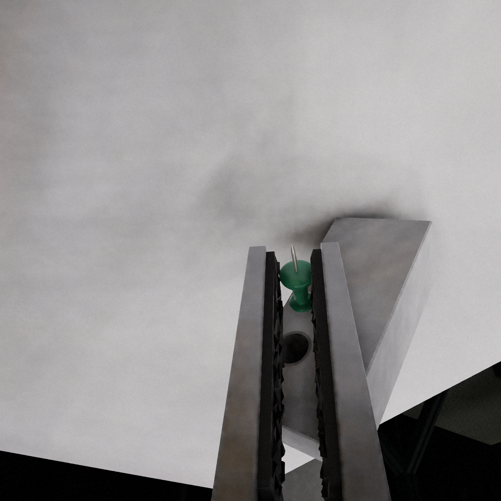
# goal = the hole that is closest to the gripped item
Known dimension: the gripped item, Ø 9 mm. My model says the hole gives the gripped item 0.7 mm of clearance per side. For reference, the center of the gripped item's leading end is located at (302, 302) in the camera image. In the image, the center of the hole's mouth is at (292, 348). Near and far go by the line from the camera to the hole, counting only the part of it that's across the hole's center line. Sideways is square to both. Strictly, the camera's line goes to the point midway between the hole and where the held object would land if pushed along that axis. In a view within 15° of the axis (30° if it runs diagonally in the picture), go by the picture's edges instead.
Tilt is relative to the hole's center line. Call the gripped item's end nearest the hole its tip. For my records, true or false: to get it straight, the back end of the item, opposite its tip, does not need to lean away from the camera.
False

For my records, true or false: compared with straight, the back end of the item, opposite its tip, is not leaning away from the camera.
True

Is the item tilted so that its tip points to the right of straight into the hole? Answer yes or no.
no

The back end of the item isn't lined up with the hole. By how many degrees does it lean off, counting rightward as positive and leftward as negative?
+11.0°
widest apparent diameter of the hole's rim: 35 px
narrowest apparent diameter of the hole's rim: 27 px
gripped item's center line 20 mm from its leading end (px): (292, 250)
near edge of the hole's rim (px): (299, 360)
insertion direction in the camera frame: [0.39, 0.63, 0.67]
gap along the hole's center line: 15 mm
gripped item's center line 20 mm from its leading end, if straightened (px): (272, 251)
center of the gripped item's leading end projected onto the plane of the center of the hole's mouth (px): (319, 332)
